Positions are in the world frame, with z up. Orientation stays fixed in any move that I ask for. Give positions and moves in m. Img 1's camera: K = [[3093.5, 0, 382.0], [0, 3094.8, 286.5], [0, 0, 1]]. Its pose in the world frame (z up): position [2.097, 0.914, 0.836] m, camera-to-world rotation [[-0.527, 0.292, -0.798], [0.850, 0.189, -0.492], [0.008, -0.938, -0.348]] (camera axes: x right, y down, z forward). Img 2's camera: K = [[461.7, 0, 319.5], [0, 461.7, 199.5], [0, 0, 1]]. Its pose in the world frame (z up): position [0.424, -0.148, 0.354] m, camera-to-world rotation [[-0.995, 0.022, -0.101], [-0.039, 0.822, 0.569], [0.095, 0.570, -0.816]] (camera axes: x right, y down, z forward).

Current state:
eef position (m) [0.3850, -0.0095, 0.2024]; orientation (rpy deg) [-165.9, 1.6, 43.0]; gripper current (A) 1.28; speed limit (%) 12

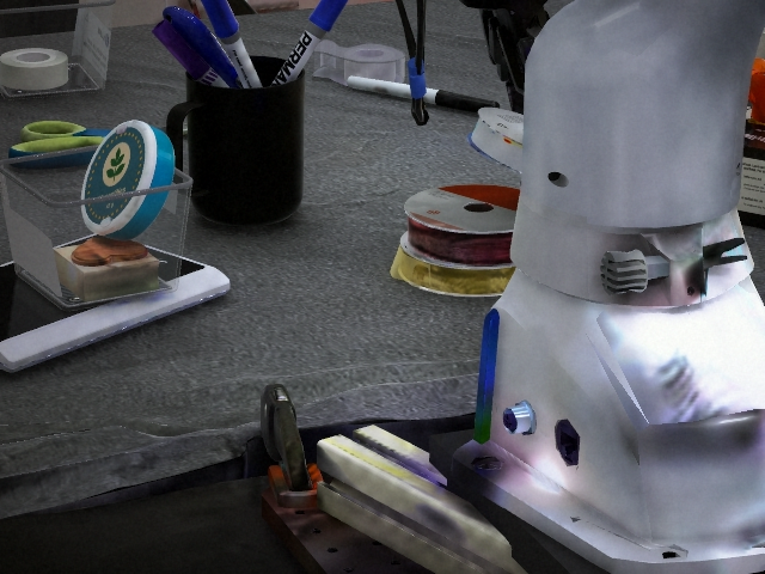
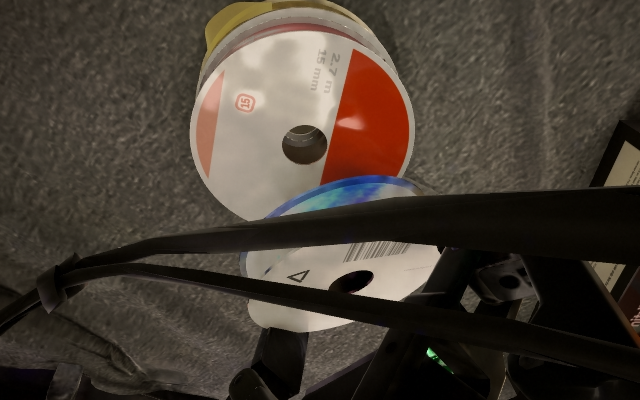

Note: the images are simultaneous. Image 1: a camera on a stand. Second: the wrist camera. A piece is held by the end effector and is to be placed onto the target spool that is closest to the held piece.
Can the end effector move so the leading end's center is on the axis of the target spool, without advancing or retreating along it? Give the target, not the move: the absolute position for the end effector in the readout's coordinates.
[0.3967, -0.0369, 0.2024]
